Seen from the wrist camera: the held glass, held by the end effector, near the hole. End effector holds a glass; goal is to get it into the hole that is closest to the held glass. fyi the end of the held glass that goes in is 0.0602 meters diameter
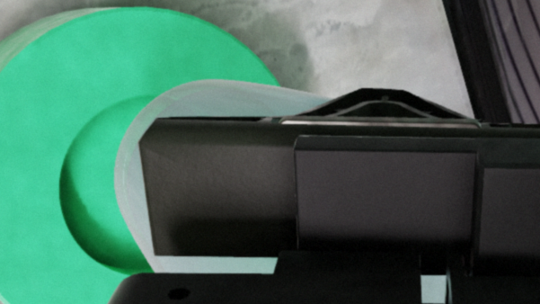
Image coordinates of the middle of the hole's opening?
(155, 187)
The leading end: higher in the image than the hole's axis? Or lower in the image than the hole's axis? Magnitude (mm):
Higher, 10.7 mm
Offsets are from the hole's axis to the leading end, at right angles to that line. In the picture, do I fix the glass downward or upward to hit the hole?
Fix it downward in the picture.
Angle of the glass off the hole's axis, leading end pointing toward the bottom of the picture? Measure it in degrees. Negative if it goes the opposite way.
-9
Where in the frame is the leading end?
(202, 168)
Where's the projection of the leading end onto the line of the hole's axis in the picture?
(194, 201)
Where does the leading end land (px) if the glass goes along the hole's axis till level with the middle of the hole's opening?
(163, 156)
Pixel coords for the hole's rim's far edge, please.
(234, 212)
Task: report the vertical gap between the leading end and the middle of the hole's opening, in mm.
30.4 mm
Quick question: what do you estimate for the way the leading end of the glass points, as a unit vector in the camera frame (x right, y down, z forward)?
[-0.65, -0.35, 0.67]
